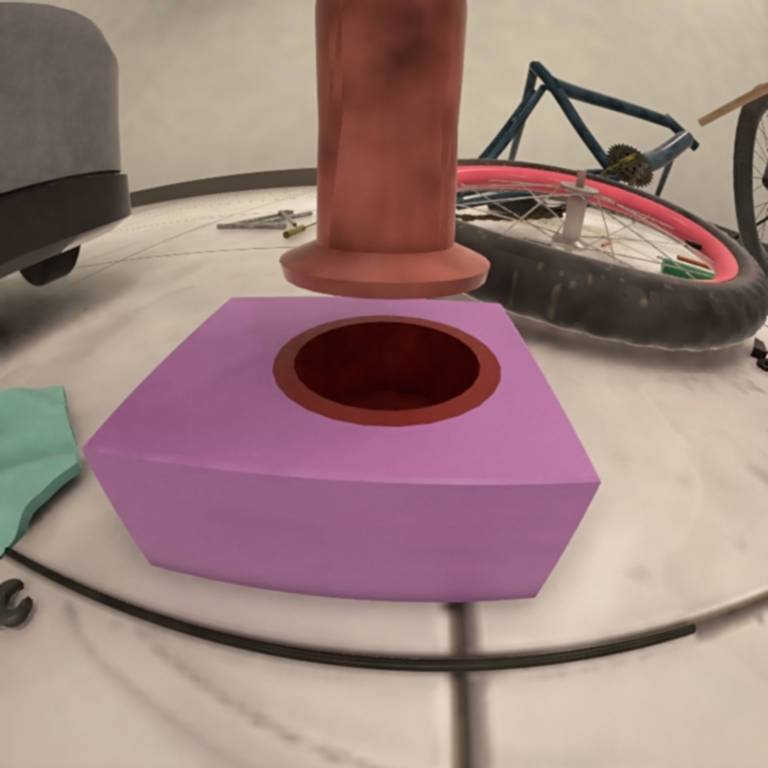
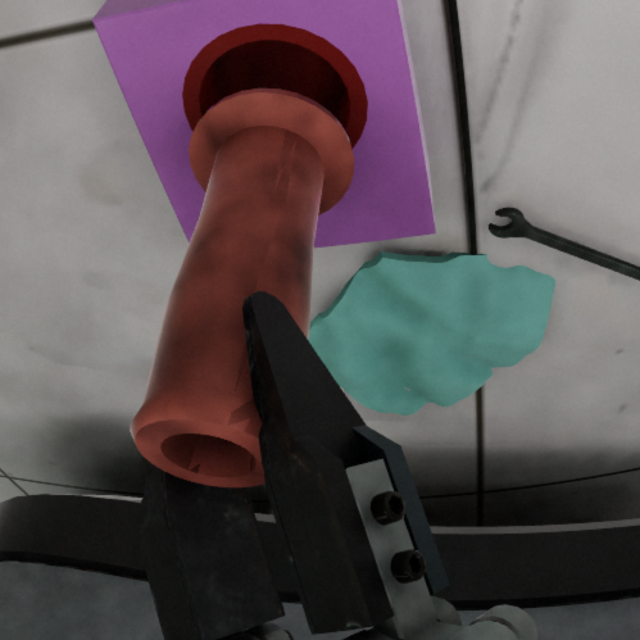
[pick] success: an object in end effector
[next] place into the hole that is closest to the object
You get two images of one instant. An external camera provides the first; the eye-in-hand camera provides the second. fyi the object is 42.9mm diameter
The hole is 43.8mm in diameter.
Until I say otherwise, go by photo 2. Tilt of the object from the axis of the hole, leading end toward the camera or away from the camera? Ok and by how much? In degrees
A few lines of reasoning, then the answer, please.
If it were straight, the object would be seen about 39° from end-on
It's seen about 39° from end-on
Its rear end leans 39 - 39 = 0°
=> 0 degrees
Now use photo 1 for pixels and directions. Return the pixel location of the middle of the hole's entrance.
[387, 356]
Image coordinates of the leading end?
[384, 267]
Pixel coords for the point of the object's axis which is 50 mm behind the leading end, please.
[390, 32]
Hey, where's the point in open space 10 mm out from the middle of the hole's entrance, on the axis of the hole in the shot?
[388, 317]
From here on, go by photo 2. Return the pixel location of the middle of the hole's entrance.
[273, 107]
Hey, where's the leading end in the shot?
[272, 156]
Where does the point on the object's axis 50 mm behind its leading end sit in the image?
[241, 303]
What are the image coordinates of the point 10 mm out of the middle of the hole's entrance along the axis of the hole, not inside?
[269, 127]
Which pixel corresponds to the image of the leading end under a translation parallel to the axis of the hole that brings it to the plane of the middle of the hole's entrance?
[281, 108]
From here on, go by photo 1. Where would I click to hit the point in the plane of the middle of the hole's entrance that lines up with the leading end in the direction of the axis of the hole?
[382, 360]
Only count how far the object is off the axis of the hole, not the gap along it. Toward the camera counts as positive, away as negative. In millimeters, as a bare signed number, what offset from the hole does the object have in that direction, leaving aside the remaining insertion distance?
1.9
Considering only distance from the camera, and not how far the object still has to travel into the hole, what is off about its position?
It is too close to the camera
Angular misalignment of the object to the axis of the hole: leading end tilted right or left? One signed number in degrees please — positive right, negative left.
0
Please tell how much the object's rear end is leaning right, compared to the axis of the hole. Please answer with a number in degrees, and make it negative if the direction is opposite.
0
